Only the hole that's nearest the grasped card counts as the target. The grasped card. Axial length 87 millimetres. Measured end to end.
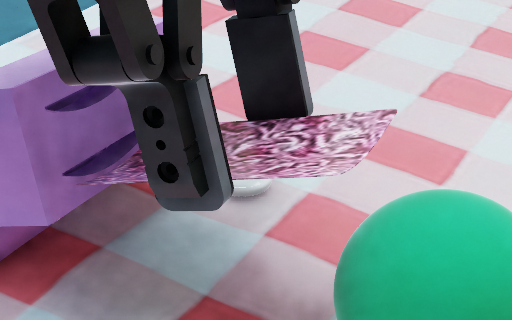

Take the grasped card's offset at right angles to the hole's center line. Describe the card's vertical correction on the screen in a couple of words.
Move it up

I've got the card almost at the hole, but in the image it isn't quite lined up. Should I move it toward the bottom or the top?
top
